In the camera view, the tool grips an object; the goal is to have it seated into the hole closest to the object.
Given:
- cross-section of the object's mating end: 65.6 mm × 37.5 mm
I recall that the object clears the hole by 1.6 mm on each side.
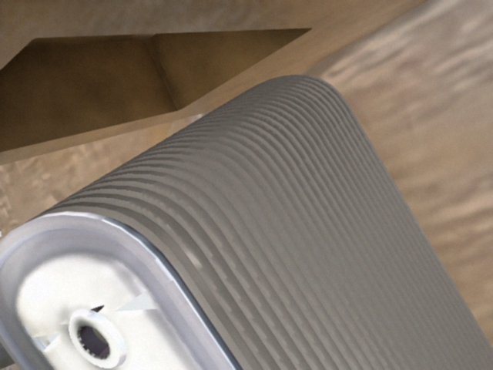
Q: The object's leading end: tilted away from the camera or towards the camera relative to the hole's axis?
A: Towards
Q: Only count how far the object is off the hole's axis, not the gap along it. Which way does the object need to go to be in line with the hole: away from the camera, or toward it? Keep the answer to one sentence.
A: It needs to go away from the camera.
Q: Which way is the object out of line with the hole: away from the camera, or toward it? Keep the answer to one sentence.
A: It is out of line toward the camera.
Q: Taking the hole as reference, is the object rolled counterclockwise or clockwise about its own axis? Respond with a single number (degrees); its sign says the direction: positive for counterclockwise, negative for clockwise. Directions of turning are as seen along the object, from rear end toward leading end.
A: 1
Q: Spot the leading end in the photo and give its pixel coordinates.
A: (163, 139)
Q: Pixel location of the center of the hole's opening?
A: (138, 89)
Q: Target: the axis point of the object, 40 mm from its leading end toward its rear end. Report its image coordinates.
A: (286, 328)
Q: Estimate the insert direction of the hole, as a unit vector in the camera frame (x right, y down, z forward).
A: [-0.42, -0.91, -0.02]
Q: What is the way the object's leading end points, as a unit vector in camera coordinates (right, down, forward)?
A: [-0.53, -0.84, -0.13]
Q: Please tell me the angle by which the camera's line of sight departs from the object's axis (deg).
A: 89°
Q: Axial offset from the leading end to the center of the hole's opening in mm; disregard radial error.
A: 10.0 mm
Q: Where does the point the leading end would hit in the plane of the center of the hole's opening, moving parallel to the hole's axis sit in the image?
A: (138, 85)
